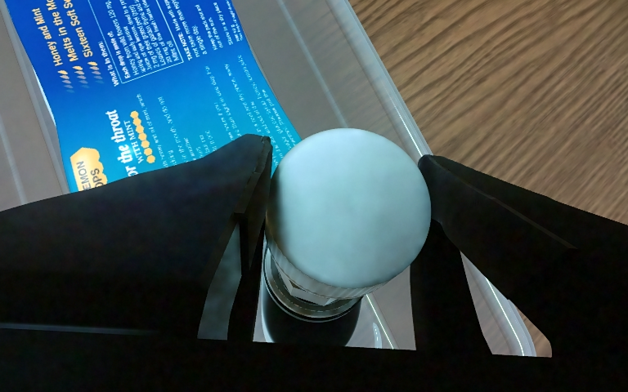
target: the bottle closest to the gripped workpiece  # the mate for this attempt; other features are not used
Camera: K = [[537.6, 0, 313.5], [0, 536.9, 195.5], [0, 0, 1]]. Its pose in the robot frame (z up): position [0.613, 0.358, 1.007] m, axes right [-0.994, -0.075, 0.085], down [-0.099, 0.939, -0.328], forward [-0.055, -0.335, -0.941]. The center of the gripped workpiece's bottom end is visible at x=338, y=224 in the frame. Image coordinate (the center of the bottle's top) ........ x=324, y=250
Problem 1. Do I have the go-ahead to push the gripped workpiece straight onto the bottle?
Not yet. Tilt the gripped workpiece's rear end 3 degrees toward the top of the picture, pivoting on its leading end. Shift the gripped workpiece 1.6 mm toward the top of the picture. Then guide it straight on.
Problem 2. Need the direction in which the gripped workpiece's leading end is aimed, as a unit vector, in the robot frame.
[0.00, -0.05, -1.00]
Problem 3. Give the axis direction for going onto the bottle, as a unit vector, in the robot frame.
[0.00, 0.00, -1.00]
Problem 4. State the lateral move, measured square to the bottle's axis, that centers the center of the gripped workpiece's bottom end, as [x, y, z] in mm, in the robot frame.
[-0.1, -1.6, 0.0]
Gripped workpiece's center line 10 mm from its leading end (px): x=345, y=211
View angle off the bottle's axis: 15 degrees
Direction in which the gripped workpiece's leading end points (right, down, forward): [-0.08, 0.28, 0.96]
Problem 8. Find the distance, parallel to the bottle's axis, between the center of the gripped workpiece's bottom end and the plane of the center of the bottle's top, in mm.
Can't tell exactly when looking along the axis: about 25 to 39 mm. A look from the side would help.
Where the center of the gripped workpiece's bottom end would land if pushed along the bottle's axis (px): x=323, y=256
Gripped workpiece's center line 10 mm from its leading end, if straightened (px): x=345, y=209
